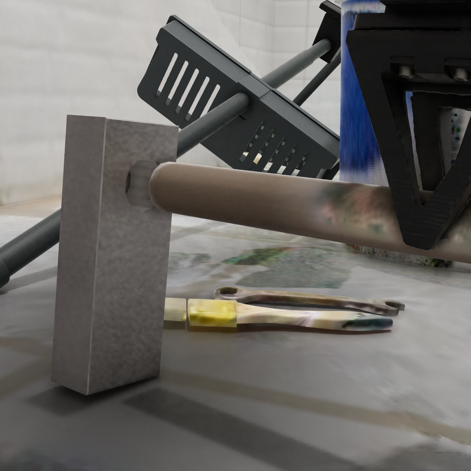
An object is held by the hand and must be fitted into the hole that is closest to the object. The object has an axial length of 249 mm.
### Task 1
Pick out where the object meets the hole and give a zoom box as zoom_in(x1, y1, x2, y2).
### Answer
zoom_in(130, 70, 350, 290)
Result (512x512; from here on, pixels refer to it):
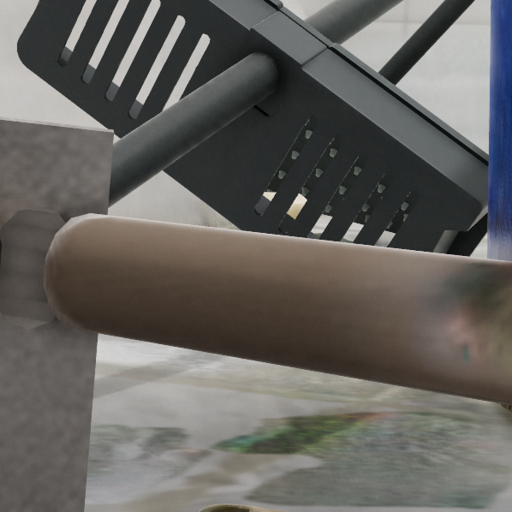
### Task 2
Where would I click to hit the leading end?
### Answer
[84, 271]
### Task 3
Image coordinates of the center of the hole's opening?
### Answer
[34, 267]
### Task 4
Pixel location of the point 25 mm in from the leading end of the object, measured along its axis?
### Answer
[170, 283]
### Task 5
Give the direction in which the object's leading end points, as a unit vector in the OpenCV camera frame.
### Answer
[-0.79, -0.14, 0.59]
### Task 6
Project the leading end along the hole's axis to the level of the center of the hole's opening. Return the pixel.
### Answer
[62, 268]
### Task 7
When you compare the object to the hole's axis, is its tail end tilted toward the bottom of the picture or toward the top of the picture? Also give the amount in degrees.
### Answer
0°
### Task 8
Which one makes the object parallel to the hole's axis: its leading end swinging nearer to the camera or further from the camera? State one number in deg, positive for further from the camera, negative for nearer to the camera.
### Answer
0
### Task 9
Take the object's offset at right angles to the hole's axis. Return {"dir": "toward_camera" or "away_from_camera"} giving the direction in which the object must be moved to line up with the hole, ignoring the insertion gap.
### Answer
{"dir": "toward_camera"}
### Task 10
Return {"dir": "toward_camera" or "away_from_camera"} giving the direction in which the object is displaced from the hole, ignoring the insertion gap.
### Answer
{"dir": "away_from_camera"}
